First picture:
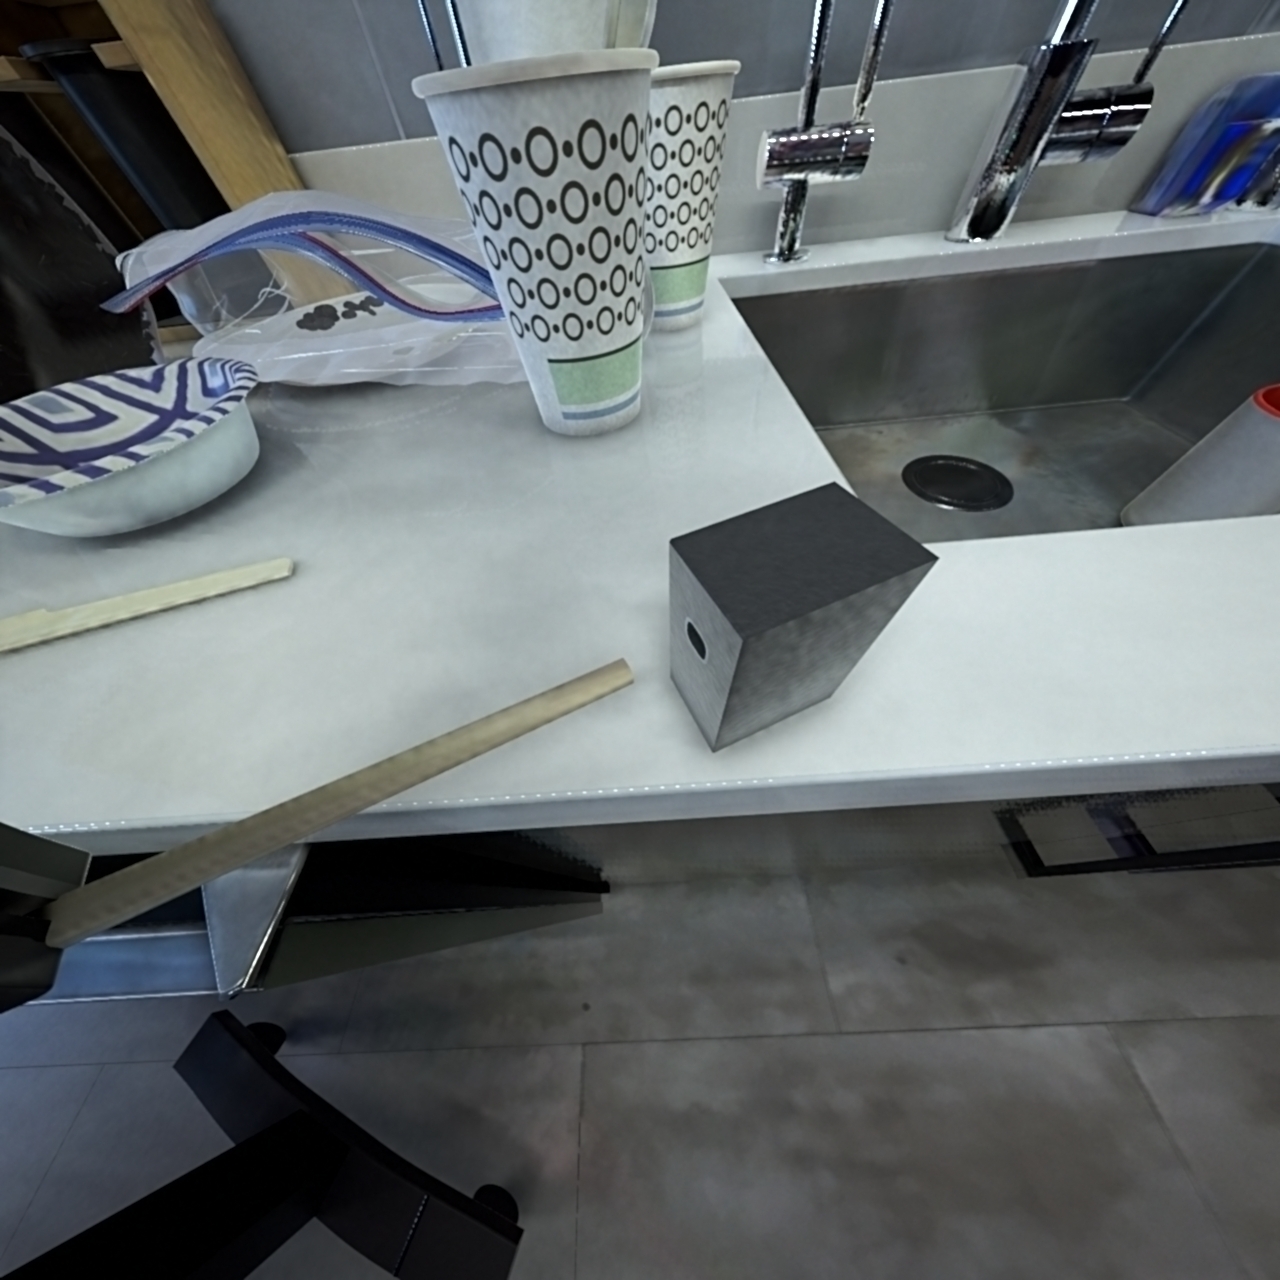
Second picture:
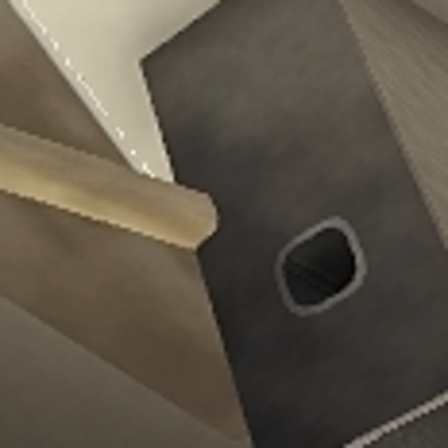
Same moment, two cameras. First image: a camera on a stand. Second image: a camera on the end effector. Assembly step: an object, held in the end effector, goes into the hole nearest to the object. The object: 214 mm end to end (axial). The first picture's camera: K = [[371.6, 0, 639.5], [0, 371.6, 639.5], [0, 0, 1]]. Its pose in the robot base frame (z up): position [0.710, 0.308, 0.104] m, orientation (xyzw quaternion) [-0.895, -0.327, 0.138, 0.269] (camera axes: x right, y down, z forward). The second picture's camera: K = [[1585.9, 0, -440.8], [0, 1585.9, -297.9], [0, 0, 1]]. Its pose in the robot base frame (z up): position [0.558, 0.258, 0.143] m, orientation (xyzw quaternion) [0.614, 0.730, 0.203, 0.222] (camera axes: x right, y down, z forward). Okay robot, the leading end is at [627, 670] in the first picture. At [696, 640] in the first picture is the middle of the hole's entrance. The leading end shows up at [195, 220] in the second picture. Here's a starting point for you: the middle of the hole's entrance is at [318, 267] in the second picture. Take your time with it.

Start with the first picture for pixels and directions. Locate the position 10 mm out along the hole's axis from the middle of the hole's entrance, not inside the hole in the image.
[654, 657]
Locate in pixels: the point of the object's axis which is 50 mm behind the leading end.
[351, 790]
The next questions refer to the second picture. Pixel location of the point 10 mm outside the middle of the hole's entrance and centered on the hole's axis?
[248, 227]
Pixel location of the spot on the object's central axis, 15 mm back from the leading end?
[77, 180]
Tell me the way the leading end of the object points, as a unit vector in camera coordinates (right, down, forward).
[0.88, 0.36, 0.31]
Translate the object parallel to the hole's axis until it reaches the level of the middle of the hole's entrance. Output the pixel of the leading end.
[313, 286]
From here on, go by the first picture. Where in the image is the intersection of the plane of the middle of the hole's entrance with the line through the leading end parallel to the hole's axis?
[699, 641]
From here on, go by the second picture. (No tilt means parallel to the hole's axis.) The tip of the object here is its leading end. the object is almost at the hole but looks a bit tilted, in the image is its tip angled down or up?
its tip is angled up.
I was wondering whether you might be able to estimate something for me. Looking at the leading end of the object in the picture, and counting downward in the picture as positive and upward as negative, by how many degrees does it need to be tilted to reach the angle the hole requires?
+8°
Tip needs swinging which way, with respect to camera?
Toward the camera.
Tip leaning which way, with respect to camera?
Away from the camera.
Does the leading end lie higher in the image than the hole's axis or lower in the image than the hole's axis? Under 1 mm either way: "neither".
Lower
